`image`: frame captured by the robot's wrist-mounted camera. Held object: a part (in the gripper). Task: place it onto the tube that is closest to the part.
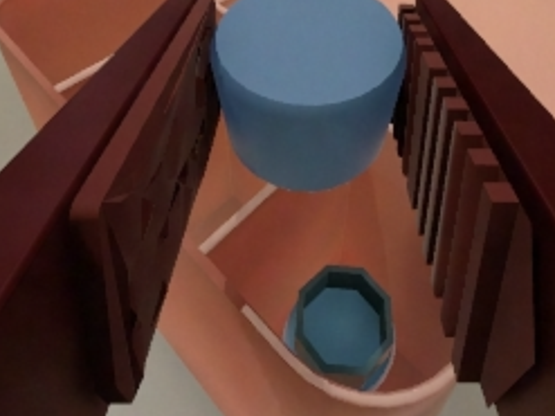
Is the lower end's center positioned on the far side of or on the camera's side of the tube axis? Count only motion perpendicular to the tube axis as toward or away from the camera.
Far side

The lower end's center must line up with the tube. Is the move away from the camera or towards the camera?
Towards

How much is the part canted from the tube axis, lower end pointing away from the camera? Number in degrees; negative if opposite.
+1.3

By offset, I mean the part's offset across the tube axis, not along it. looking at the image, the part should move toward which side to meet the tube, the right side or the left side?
the right side
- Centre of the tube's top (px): (344, 315)
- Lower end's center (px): (307, 125)
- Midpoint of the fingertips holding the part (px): (308, 57)
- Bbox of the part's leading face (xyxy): [230, 70, 383, 196]
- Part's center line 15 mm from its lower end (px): (308, 62)
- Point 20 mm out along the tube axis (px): (354, 270)
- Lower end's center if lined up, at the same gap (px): (370, 197)
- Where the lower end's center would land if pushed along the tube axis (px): (299, 251)
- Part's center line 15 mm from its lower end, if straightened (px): (311, 61)
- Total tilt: 1.8°
